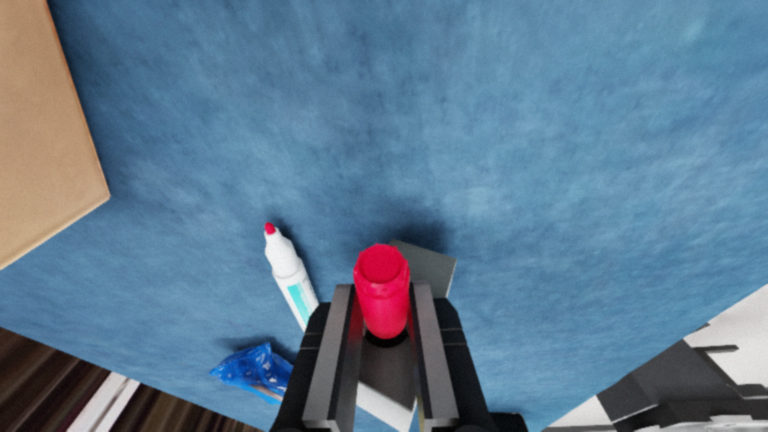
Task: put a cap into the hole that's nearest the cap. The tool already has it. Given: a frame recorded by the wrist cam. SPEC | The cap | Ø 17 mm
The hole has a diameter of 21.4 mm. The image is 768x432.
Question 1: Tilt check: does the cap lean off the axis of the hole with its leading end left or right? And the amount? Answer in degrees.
right, 1 degree
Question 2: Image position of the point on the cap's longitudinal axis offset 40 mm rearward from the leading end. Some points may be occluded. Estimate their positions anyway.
(381, 269)
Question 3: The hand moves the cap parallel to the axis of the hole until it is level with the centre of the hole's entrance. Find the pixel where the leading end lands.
(386, 319)
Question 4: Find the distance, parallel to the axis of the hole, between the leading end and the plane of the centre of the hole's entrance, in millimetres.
2.6 mm
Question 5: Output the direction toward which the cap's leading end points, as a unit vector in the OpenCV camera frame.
[0.04, 0.65, 0.76]
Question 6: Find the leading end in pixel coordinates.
(385, 316)
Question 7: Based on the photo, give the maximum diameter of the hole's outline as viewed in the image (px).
52 px
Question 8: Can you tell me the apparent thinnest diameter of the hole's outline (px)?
51 px
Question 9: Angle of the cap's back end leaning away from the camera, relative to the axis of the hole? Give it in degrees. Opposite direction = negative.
-10
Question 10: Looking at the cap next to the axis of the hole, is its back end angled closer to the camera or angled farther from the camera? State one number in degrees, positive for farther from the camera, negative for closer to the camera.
-10
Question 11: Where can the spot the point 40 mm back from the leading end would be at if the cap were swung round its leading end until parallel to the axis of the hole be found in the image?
(383, 250)
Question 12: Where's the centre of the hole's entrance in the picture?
(385, 320)
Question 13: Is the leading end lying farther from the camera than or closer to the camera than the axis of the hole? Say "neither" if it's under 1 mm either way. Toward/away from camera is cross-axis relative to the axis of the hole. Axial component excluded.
neither
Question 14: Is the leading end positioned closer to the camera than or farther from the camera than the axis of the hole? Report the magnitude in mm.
farther, 0.4 mm
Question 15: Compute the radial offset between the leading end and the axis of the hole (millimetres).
0.4 mm
